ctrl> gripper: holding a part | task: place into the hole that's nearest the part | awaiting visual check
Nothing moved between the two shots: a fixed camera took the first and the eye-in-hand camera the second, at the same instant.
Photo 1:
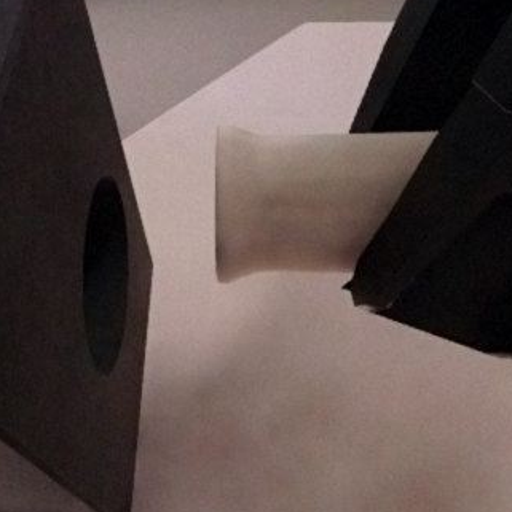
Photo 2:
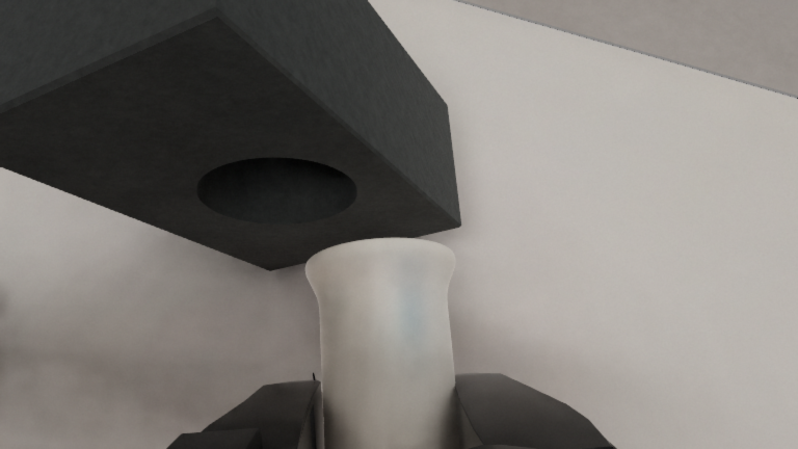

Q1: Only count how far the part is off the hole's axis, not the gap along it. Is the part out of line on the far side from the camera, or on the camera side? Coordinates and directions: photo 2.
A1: On the camera side, 3.9 mm.

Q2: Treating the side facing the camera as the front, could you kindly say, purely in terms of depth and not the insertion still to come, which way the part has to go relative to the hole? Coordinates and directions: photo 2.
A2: Toward the back

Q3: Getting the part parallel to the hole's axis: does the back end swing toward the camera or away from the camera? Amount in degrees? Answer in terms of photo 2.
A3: Toward, 1°

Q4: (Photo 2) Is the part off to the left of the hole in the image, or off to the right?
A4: It's off to the right.

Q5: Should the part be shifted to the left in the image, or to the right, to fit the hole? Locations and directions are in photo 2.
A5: It should be shifted to the left.

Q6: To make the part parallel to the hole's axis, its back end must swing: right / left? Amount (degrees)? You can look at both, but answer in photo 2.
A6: Left, 1°
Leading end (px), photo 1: (217, 203)
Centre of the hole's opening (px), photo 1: (109, 274)
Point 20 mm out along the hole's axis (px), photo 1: (234, 277)
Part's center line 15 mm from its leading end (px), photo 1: (303, 203)
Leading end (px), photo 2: (380, 261)
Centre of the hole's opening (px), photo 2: (279, 194)
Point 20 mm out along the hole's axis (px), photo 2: (278, 286)
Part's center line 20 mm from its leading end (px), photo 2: (387, 363)
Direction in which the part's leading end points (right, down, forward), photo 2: [-0.08, -0.93, 0.35]
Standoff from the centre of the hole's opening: 16.8 mm
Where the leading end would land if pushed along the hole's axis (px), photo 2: (375, 184)
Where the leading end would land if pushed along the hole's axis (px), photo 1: (128, 205)

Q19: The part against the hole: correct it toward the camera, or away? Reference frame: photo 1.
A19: toward the camera
